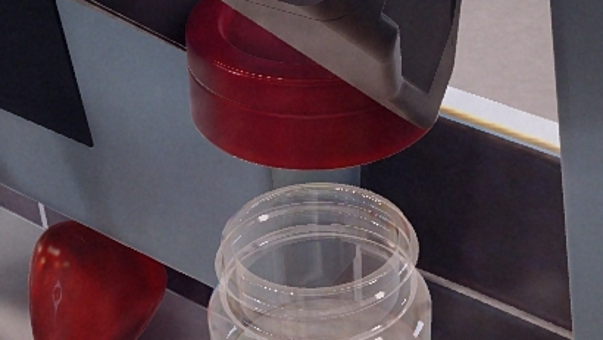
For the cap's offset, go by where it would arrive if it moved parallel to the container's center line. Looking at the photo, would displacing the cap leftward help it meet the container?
Yes
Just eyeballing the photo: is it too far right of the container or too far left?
It's too far right.
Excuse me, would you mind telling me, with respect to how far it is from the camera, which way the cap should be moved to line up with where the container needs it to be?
Farther from the camera
